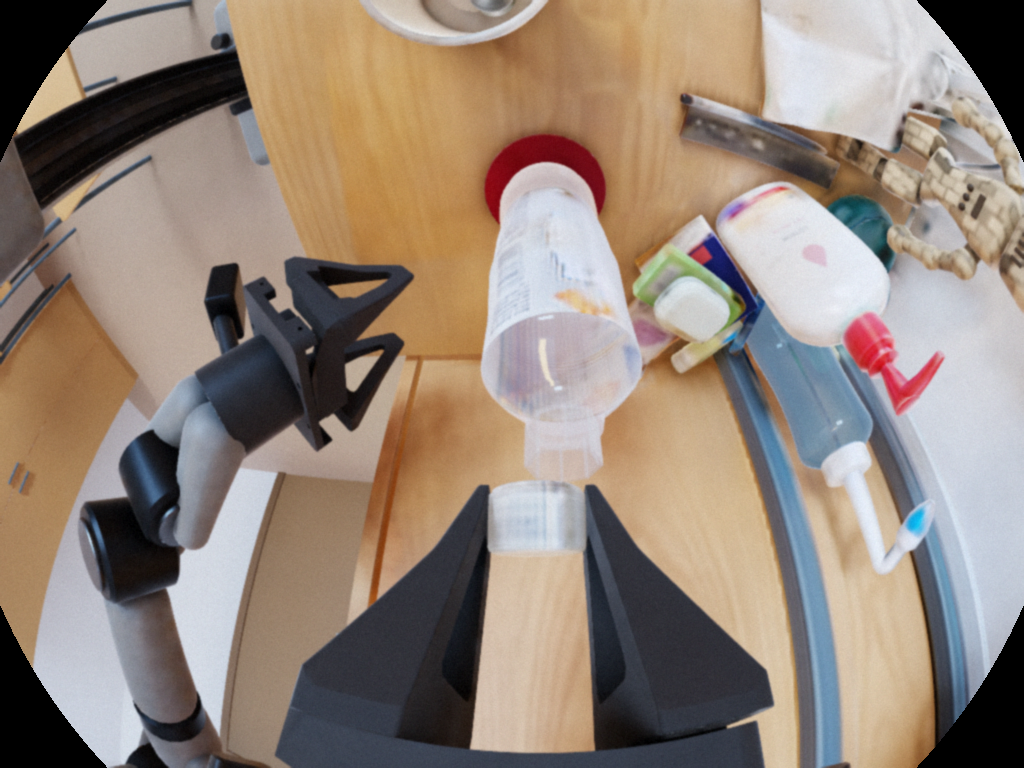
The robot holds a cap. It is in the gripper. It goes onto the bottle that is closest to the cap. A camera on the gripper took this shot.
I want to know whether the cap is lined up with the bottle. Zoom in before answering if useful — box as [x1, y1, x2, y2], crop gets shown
[420, 380, 640, 600]
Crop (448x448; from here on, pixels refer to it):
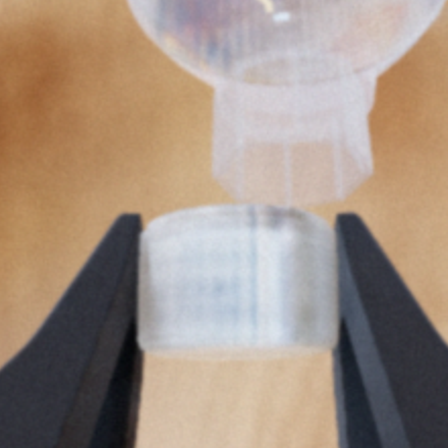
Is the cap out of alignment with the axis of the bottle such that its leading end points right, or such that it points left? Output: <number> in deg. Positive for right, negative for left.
0
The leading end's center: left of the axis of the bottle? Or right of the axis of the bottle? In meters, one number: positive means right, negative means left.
-0.0083
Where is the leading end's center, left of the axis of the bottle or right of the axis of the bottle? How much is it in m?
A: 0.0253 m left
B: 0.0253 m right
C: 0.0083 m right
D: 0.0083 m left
D
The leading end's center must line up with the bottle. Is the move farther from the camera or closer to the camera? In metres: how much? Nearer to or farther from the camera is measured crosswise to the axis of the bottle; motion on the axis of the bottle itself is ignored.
0.0033 m closer
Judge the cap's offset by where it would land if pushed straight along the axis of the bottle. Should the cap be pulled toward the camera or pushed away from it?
pulled
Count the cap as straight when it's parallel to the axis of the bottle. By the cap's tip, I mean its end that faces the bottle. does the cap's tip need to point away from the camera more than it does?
yes
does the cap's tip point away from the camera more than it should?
no
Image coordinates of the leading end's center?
(237, 226)
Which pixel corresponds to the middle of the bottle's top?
(293, 176)
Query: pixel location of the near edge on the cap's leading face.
(234, 202)
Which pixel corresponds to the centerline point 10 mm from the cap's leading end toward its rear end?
(238, 291)
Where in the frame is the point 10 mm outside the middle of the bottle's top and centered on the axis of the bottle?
(295, 237)
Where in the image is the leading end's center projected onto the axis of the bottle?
(294, 215)
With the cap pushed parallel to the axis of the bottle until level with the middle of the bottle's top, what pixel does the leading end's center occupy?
(238, 187)
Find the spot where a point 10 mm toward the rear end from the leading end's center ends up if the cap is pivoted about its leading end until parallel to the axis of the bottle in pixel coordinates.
(237, 288)
